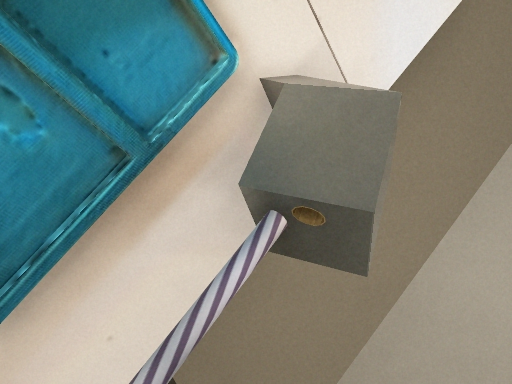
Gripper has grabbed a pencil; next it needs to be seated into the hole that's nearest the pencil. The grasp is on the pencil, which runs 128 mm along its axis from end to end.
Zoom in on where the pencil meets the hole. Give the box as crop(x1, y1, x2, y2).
crop(230, 190, 360, 320)
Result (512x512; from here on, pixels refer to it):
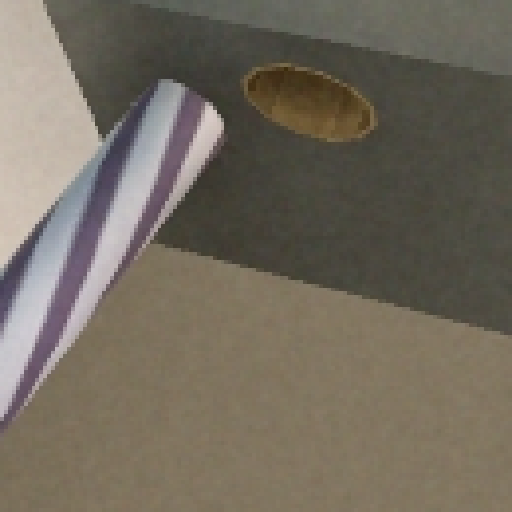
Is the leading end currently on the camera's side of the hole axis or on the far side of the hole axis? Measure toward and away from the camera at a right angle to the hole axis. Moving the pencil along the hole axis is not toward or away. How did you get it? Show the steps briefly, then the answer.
Leading end at (188,110), hole at (308,103)
Gap along the axis ≈ 2.8 mm
Pushed straight in, it lands at (200,80)
Its miss has a component of 15.2 px away from the camera
Scale that way ≈ 5.86 px/mm
Offset = 15.2 / 5.86 = 2.6 mm
=> far side
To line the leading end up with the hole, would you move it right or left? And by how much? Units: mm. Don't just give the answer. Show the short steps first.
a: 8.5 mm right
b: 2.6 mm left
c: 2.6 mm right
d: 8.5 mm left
Leading end at (188,110), hole at (308,103)
Gap along the axis ≈ 2.8 mm
Pushed straight in, it lands at (200,80)
Its miss has a component of 109.7 px left
Scale that way ≈ 12.84 px/mm
Offset = 109.7 / 12.84 = 8.5 mm
=> a
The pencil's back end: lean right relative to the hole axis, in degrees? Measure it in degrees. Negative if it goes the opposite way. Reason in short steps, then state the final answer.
Leading end at (188,110)
20 mm back along its center line: (35,306)
If it were straight, that would be at (100,344)
The difference has a component of 73.8 px left
At about 13.84 px/mm, that's 73.8 / 13.84 = 5.3 mm
Its back end leans asin(5.3 / 20) = 15° that way, so its leading end points right
=> -15
